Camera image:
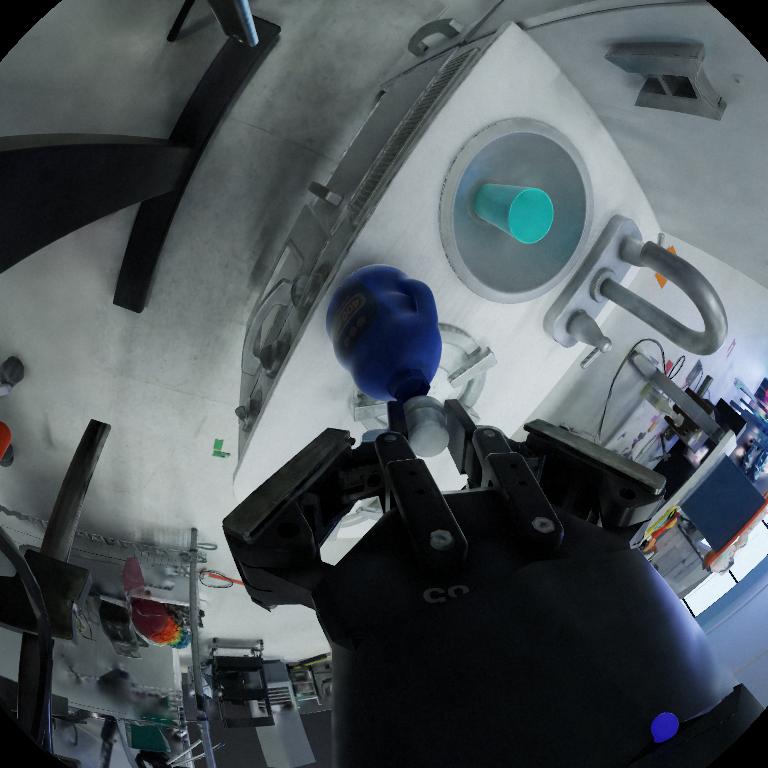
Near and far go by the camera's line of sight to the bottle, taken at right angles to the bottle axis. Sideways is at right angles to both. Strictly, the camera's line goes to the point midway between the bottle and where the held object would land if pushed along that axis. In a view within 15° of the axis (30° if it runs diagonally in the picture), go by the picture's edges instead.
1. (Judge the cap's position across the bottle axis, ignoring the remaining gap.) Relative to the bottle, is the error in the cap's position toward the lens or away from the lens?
Away from the lens
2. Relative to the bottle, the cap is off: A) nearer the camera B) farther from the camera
B
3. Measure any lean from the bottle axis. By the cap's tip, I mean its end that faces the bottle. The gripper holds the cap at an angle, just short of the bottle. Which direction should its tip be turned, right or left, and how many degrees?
Left, 5 degrees
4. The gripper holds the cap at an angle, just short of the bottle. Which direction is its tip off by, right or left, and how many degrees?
Right, 5 degrees
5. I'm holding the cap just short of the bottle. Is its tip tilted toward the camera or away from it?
Away from the camera.
